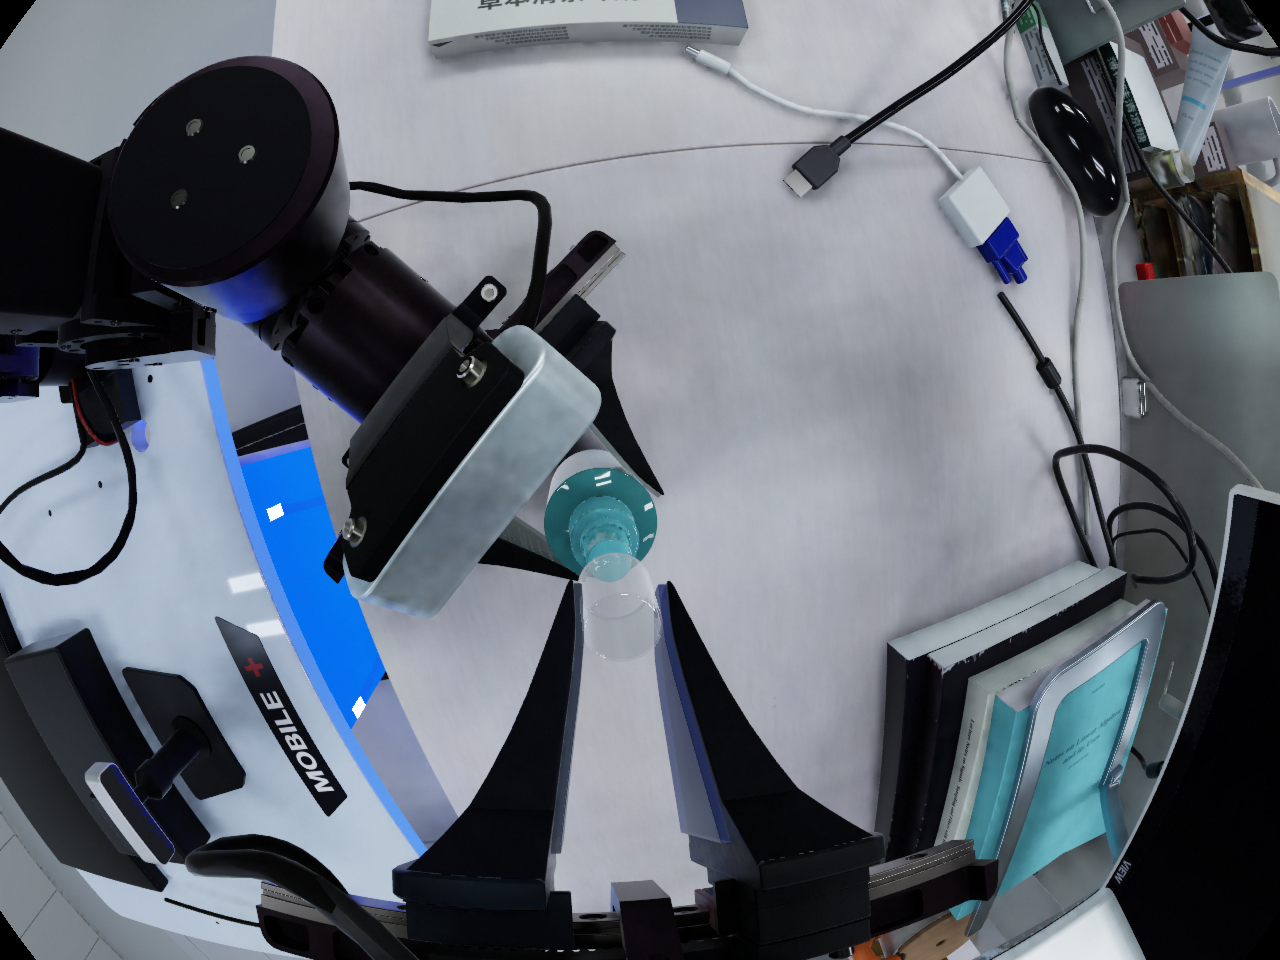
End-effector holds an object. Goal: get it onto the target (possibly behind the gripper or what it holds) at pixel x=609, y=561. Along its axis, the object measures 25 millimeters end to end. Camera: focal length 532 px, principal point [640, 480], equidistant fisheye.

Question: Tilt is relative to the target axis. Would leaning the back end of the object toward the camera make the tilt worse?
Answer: No

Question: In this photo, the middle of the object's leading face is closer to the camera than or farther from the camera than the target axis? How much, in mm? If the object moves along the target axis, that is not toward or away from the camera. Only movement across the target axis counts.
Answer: 0.4 mm closer

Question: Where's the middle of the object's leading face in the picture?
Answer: [614, 586]

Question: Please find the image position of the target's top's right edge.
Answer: [632, 557]

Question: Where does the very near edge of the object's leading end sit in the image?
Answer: [607, 553]

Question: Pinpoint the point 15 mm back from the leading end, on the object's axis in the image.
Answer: [619, 610]

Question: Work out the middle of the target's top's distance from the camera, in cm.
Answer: 17.1 cm

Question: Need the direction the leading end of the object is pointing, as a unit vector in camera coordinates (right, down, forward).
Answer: [-0.13, -0.22, 0.97]

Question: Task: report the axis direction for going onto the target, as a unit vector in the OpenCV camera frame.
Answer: [-0.12, -0.18, 0.98]

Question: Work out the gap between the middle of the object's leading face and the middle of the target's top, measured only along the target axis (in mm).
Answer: 22.8

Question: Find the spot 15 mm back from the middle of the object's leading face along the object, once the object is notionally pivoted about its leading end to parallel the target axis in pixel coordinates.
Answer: [618, 608]

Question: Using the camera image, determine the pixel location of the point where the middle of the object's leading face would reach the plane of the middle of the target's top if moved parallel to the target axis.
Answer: [609, 560]
